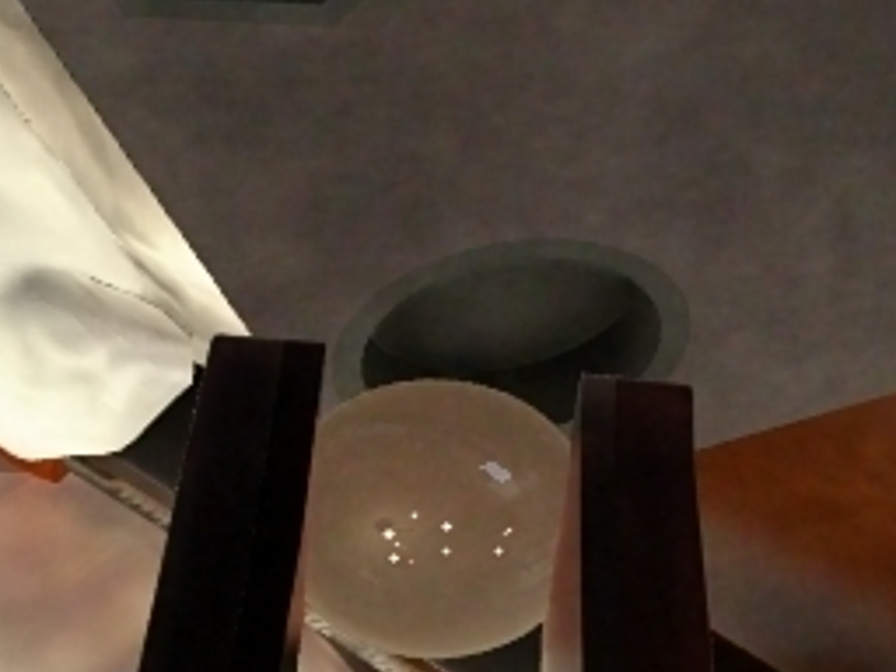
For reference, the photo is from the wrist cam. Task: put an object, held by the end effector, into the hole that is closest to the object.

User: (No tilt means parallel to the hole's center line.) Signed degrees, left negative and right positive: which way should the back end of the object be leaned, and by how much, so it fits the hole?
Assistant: +7°

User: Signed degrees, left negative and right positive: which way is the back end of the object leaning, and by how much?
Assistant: -7°

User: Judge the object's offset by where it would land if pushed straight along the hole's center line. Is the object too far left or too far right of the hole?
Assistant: left

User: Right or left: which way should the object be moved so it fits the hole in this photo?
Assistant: right

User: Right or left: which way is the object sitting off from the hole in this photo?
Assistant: left

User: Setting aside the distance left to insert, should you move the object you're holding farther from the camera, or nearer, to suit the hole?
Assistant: Farther

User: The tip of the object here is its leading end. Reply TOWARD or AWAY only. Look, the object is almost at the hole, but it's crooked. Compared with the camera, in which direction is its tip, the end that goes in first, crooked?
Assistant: AWAY

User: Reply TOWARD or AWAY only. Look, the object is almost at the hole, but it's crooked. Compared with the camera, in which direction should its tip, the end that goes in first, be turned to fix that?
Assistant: TOWARD
